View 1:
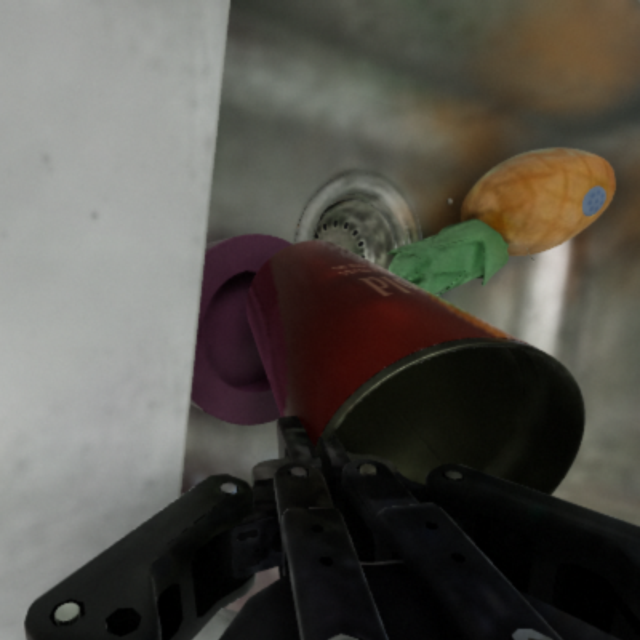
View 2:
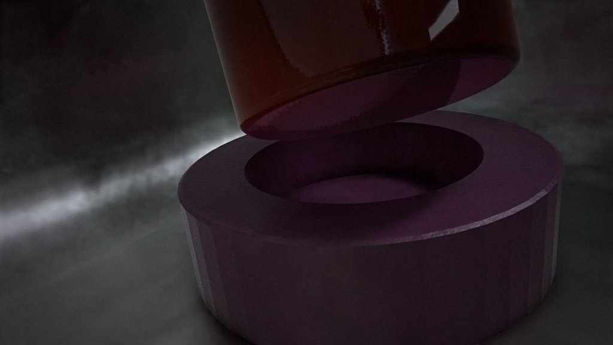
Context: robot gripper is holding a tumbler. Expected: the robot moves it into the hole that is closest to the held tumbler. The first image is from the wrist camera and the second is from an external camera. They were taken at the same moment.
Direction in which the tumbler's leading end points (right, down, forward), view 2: [0.21, 0.97, -0.09]

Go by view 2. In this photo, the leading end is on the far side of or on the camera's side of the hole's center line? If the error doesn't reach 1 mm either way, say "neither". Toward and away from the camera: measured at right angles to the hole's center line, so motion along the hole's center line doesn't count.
Camera's side
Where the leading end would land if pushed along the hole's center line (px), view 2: [381, 184]

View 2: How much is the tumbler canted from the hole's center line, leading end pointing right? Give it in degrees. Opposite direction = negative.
8.6

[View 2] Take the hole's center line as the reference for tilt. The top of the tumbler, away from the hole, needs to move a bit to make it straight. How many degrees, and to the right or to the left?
8.6° to the right
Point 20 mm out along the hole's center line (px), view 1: [276, 334]
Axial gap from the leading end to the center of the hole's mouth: 21 mm
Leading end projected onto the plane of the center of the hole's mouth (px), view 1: [285, 299]
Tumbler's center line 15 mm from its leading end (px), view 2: [363, 50]
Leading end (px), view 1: [305, 299]
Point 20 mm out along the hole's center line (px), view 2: [355, 91]
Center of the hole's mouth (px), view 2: [360, 154]
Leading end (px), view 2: [376, 107]

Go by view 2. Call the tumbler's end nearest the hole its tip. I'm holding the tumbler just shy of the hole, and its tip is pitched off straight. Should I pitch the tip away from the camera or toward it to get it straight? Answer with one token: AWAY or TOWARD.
AWAY

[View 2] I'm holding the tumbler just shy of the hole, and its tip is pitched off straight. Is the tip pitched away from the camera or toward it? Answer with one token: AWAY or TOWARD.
TOWARD
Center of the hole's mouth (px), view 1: [258, 331]

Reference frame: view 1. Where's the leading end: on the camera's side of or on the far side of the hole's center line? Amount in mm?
16 mm to the far side

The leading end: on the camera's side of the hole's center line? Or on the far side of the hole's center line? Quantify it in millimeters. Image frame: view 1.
16 mm to the far side
